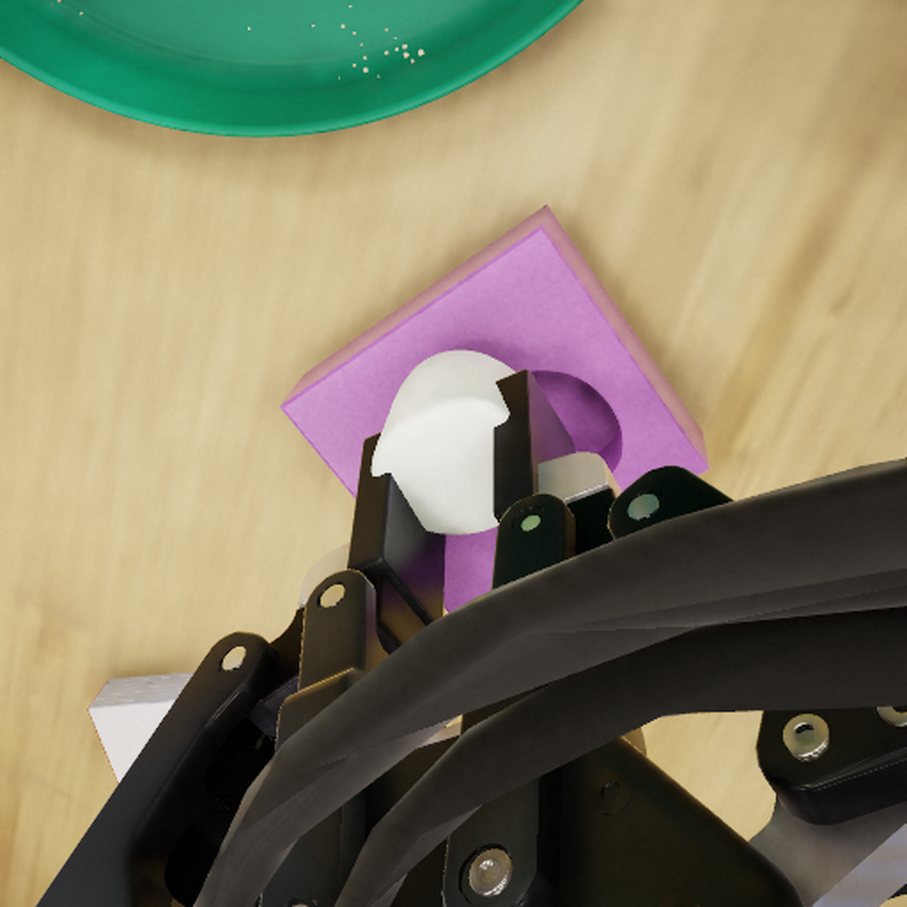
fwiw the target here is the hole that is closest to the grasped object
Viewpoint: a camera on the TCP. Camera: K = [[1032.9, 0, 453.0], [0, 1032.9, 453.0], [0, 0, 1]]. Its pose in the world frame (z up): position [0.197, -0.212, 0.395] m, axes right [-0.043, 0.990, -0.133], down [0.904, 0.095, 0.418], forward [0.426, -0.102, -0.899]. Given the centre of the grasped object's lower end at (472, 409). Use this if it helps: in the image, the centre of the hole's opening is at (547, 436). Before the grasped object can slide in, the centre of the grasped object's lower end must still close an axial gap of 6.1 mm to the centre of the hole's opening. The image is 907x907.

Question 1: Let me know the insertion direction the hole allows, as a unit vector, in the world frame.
[0.00, 0.00, -1.00]

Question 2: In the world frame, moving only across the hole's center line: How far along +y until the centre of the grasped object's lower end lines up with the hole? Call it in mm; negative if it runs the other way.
15.8

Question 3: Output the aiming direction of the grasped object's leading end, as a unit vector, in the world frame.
[-0.01, 0.01, -1.00]

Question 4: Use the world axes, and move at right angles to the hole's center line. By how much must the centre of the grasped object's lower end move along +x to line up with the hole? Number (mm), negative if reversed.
7.2

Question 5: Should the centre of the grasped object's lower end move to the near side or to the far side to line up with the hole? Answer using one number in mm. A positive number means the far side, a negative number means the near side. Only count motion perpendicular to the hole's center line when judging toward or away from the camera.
5.1

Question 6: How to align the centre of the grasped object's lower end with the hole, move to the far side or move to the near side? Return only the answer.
far side

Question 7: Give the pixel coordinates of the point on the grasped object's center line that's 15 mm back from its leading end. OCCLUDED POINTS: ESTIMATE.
(462, 439)

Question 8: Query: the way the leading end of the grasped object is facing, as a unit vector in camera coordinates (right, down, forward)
[0.14, -0.43, 0.89]

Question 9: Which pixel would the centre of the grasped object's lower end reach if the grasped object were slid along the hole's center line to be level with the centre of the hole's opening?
(475, 398)
